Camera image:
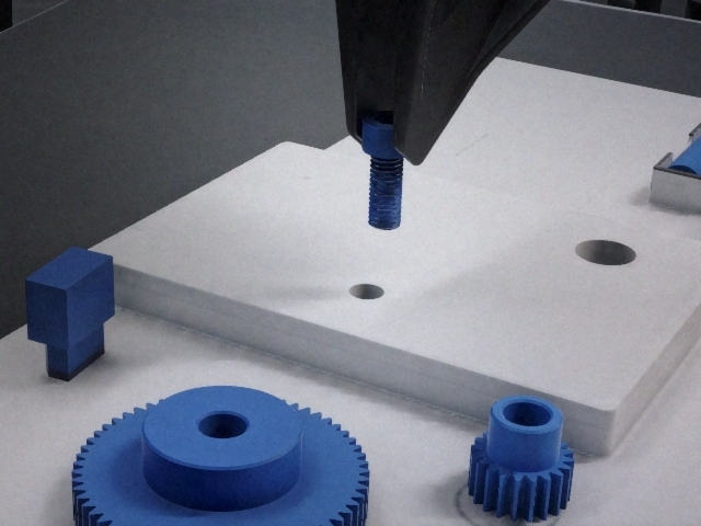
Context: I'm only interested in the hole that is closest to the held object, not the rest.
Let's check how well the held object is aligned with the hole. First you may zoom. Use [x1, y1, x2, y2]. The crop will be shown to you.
[250, 80, 500, 330]
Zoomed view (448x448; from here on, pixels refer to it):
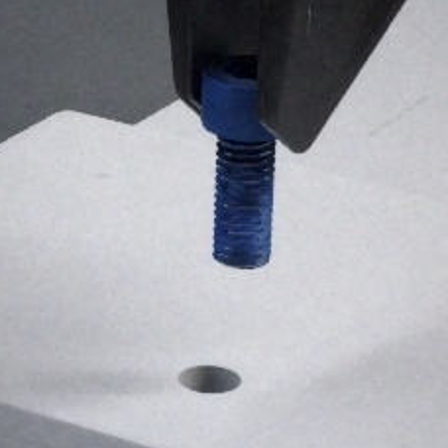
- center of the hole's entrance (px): (209, 378)
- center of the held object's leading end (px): (241, 258)
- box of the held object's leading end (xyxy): [212, 245, 270, 270]
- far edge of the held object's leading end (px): (242, 245)
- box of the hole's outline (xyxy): [178, 365, 240, 392]
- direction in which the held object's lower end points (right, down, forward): [-0.04, 0.90, 0.44]
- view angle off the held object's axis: 65 degrees
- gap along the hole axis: 19.3 mm
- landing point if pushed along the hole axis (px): (234, 381)
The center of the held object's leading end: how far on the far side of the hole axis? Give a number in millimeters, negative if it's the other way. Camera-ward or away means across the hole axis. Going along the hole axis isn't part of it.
-0.3
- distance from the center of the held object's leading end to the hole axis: 3.6 mm
